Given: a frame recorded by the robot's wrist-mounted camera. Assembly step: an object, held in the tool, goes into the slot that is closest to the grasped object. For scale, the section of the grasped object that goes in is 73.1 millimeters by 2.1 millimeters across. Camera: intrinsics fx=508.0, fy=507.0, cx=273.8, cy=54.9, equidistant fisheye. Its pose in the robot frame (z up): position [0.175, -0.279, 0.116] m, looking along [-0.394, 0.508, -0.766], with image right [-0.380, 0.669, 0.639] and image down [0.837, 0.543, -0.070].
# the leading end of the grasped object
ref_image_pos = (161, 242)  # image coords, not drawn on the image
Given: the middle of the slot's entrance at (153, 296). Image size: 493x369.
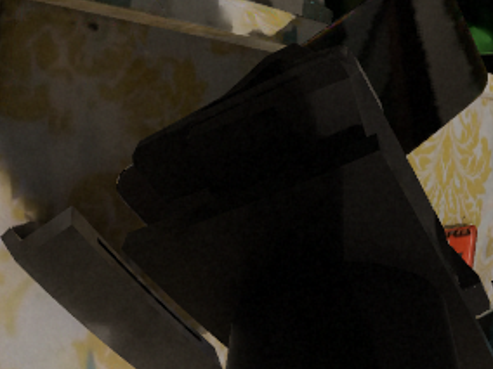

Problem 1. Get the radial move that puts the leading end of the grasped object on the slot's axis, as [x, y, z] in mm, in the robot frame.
[8.5, 14.1, 6.3]

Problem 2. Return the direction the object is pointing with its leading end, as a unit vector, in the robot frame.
[0.83, -0.29, -0.48]

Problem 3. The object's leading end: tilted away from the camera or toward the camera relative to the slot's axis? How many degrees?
4 deg away

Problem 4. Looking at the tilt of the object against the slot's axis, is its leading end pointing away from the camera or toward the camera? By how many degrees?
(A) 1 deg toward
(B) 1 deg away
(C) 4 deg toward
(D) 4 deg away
D

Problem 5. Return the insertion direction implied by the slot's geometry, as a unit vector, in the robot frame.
[0.85, -0.32, -0.42]

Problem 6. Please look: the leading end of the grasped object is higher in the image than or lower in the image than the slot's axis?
higher

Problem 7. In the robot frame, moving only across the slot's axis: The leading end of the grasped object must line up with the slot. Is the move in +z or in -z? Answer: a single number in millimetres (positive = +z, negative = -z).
6

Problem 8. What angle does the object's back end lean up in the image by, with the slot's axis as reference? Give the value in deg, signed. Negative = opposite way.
-1

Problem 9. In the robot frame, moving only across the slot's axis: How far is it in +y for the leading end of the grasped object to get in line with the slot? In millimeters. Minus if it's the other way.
14
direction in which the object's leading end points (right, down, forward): [-0.81, 0.57, -0.10]
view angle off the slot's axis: 73 deg
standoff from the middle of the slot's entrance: 18 mm
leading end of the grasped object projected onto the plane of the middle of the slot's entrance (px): (128, 264)
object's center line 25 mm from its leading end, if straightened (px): (209, 209)
